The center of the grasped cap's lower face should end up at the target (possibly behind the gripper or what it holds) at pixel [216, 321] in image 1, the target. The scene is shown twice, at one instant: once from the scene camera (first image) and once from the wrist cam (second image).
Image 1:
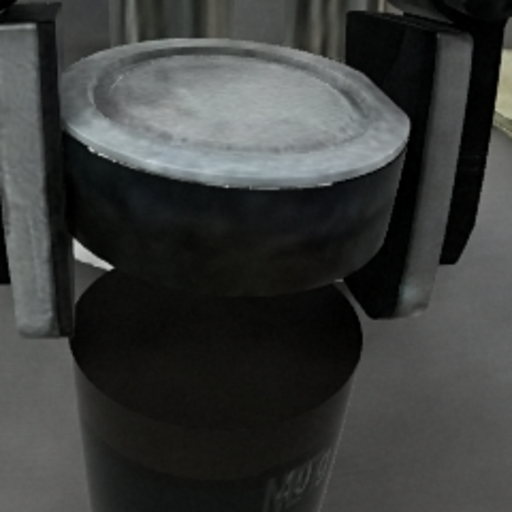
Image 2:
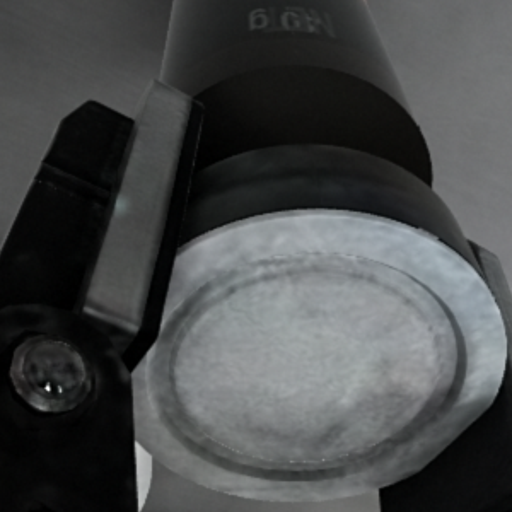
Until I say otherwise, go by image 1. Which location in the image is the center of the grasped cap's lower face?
[223, 190]

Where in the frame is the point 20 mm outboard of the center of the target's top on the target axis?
[223, 188]

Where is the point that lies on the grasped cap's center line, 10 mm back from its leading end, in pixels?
[230, 114]

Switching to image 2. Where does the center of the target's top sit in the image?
[286, 198]

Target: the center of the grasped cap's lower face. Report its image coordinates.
[295, 298]

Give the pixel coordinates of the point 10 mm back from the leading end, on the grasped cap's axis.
[302, 360]

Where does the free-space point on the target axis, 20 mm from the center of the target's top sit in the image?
[297, 299]

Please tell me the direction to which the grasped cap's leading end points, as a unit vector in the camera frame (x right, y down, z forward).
[-0.01, -0.55, 0.84]

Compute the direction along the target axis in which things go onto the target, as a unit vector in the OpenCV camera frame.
[-0.02, -0.61, 0.79]

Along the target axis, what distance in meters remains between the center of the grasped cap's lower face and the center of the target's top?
0.0196 m

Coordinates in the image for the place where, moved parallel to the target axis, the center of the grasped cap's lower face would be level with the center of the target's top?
[285, 199]

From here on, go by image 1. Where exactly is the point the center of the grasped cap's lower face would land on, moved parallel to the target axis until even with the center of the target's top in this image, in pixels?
[217, 320]

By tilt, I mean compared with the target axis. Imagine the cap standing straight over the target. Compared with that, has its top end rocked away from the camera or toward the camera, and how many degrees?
Toward the camera, 3 degrees.

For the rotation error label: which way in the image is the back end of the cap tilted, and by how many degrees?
Right, 3°

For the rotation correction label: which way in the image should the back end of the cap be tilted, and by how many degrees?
Left, 3°

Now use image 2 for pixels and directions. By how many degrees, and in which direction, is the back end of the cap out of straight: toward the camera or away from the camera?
4°, toward the camera

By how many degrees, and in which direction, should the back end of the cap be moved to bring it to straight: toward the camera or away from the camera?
4°, away from the camera
